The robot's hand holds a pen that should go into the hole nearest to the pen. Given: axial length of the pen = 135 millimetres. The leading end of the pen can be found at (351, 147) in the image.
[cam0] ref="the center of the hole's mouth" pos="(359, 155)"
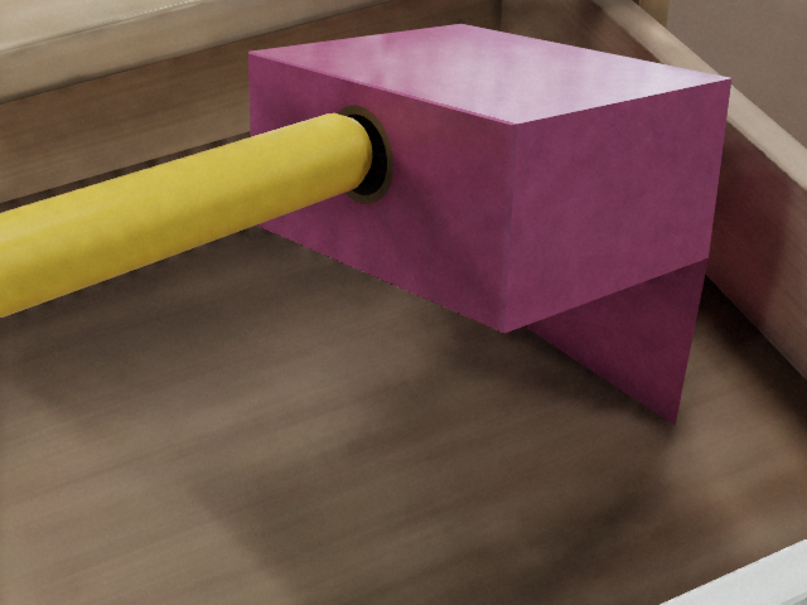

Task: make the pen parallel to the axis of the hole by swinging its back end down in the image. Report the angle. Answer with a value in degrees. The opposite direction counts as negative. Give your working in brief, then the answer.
Leading end at (351, 147)
50 mm back along its center line: (122, 224)
If it were straight, that would be at (111, 196)
The difference has a component of 29.6 px down in the image
At about 6.3 px/mm, that's 29.6 / 6.3 = 4.7 mm
Its back end leans asin(4.7 / 50) = 5° that way, so its leading end points up in the image
=> -5
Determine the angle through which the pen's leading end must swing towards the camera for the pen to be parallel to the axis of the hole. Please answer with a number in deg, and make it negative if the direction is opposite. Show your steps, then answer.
If it were straight, the pen would be seen about 52° from end-on
It's seen about 51° from end-on
Its back end leans 52 - 51 = 1° closer to the camera, so its leading end points farther from the camera
=> 1
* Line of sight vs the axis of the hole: 51°
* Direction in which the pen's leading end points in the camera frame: [0.71, -0.33, 0.63]
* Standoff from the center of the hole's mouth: 1.2 mm
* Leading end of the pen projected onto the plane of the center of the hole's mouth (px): (356, 146)
